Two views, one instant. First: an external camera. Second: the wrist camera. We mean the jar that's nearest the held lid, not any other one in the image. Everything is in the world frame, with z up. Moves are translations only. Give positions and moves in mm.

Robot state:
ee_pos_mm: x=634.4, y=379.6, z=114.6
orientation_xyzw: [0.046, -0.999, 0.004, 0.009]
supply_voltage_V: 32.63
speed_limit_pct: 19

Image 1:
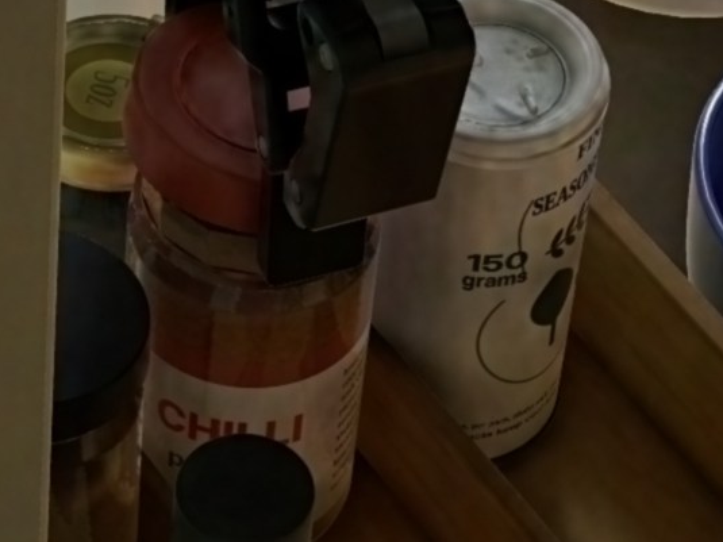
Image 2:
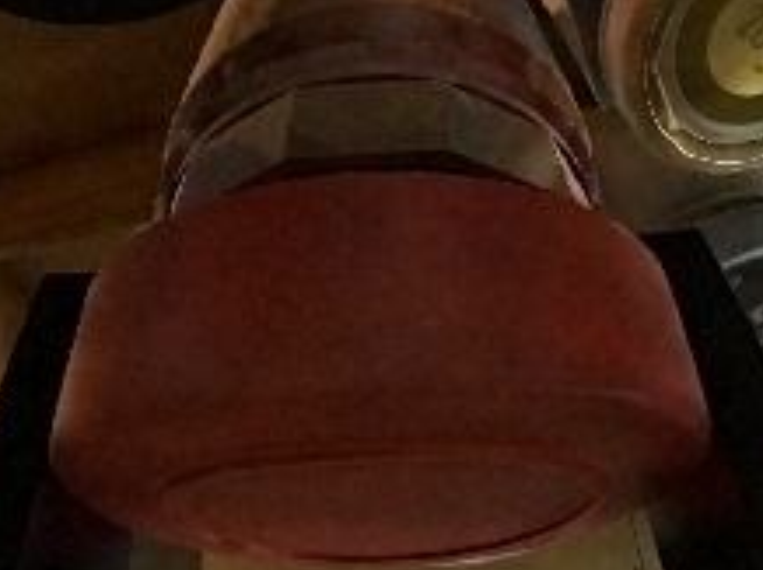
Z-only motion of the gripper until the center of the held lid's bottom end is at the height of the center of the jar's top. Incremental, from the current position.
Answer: x=0.0, y=0.0, z=-5.0
